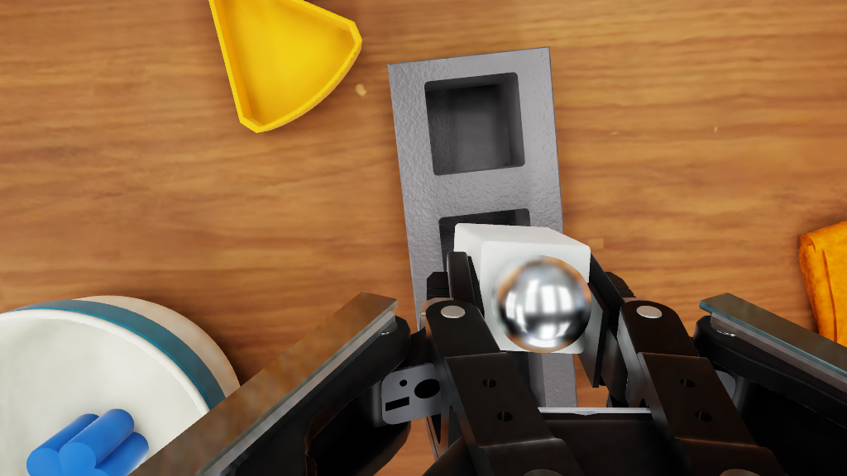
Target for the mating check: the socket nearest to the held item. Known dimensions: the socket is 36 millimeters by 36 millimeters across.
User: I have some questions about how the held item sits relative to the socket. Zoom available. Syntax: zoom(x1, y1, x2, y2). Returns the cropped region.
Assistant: zoom(410, 150, 630, 370)
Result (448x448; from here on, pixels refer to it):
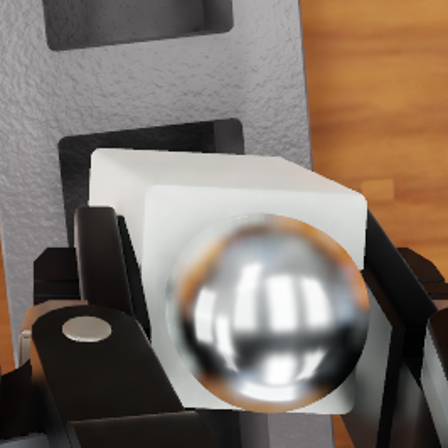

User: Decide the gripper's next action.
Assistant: Tilt the held item's rear end 5° down in the image, pivoting on its leading end. Twist it 9° counterclockwise, as seen from its rear end. Shift the held item 2 mm left and 3 mm up in the image. Then push it straight in.

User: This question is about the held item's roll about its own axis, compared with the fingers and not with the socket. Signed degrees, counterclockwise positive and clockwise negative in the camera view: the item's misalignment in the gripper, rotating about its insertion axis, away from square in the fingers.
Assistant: -3°

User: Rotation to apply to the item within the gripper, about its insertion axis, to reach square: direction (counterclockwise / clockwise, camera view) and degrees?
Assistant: counterclockwise, 3°
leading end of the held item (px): x=183, y=249
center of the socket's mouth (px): x=158, y=218
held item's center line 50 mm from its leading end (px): x=235, y=288
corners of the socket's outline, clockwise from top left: x=56, y=137, x=241, y=116, x=257, y=298, x=75, y=318

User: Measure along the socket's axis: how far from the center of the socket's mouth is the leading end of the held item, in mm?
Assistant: Hard to tell when looking along the axis: roughly 14 to 38 mm. A look from the side would settle it.
